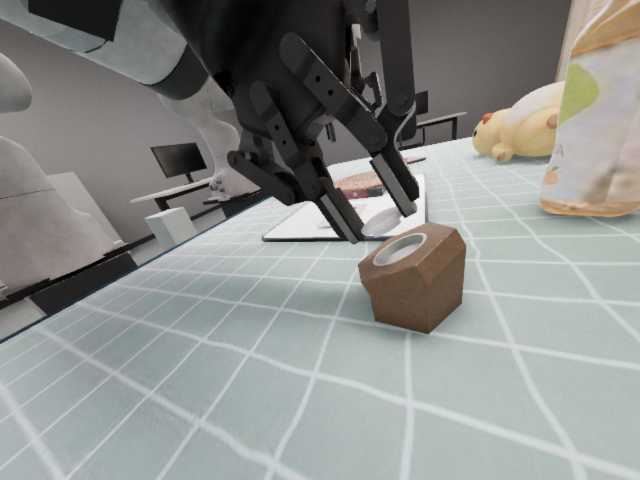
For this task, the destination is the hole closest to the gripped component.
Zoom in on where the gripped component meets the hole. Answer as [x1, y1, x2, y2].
[370, 190, 470, 290]
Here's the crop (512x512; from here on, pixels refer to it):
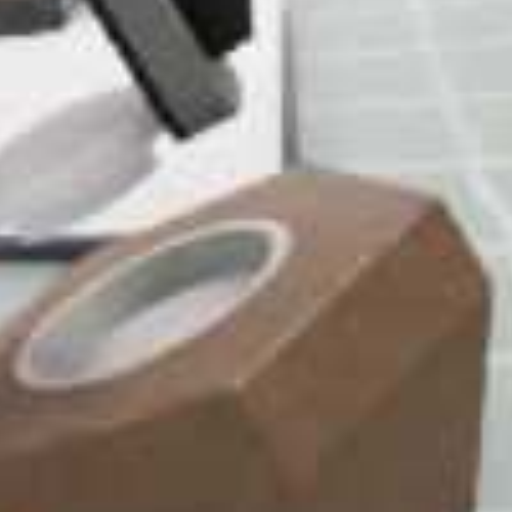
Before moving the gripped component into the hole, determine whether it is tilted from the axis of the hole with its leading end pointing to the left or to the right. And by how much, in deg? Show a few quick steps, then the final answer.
Leading end at [87, 199]
10 mm back along its center line: [44, 132]
If it were straight, that would be at [45, 132]
The difference has a component of 0.2 px to the left
At about 8.43 px/mm, that's 0.2 / 8.43 = 0.0 mm
Its tail end leans asin(0.0 / 10) = 0° that way
=> 0°
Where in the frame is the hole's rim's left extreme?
[27, 365]
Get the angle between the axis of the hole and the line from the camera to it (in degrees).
71
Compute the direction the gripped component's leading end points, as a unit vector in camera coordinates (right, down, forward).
[0.56, 0.83, 0.08]
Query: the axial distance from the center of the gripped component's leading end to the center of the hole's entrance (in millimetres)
15.9
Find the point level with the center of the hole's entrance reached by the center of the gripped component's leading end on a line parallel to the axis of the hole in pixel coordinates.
[154, 303]
